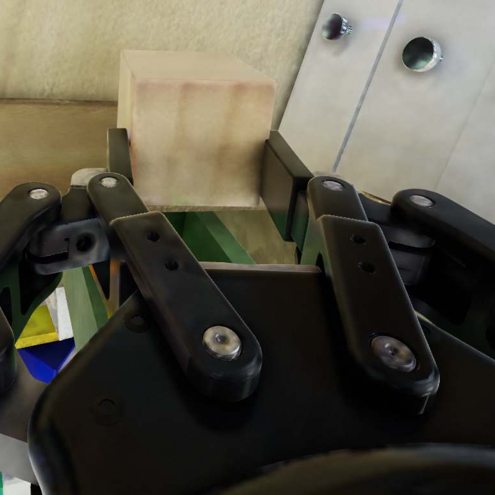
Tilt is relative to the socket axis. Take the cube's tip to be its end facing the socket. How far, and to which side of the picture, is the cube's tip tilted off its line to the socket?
3° to the right
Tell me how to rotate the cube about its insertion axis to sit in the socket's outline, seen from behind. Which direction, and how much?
Counterclockwise, 10 degrees
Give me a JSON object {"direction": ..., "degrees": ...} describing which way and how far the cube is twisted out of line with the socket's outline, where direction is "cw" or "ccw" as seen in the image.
{"direction": "cw", "degrees": 10}
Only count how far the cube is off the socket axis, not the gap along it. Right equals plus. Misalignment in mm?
4.5 mm
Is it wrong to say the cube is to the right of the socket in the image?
No
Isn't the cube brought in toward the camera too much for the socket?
No
